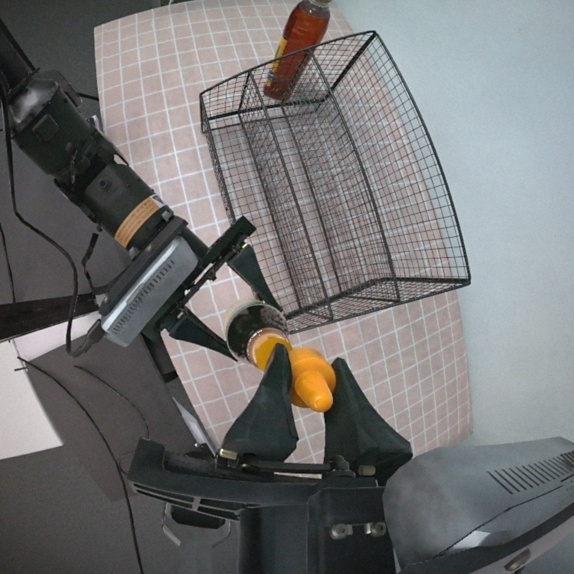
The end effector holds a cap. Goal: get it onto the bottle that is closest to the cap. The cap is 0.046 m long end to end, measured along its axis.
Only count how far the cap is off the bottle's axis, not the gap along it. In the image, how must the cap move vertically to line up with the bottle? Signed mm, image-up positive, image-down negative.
+5.5 mm
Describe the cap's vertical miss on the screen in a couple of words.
Too far down
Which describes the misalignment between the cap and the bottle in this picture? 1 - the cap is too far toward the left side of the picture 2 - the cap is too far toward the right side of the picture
2
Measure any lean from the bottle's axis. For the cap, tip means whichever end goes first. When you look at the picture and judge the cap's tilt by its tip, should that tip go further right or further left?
The tip should go further left.
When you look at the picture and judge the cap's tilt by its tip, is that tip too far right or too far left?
The tip is too far right.
